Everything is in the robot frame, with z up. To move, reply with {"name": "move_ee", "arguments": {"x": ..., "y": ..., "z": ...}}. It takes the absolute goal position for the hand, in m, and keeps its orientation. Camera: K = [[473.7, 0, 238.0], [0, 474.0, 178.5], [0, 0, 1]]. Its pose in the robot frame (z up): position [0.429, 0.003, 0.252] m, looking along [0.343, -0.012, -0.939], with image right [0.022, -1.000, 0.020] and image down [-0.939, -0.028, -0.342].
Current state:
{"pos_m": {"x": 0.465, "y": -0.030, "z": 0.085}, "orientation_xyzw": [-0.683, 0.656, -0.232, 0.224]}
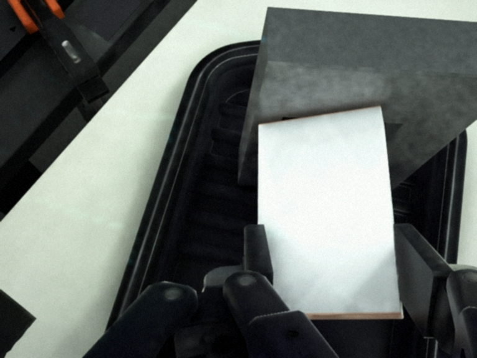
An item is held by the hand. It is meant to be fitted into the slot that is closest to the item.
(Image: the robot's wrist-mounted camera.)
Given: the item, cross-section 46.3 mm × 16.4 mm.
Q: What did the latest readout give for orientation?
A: [-0.683, 0.656, -0.232, 0.224]
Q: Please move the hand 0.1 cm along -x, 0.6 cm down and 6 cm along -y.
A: {"name": "move_ee", "arguments": {"x": 0.464, "y": -0.090, "z": 0.079}}
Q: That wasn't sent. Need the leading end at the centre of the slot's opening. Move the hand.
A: {"name": "move_ee", "arguments": {"x": 0.466, "y": -0.038, "z": 0.077}}
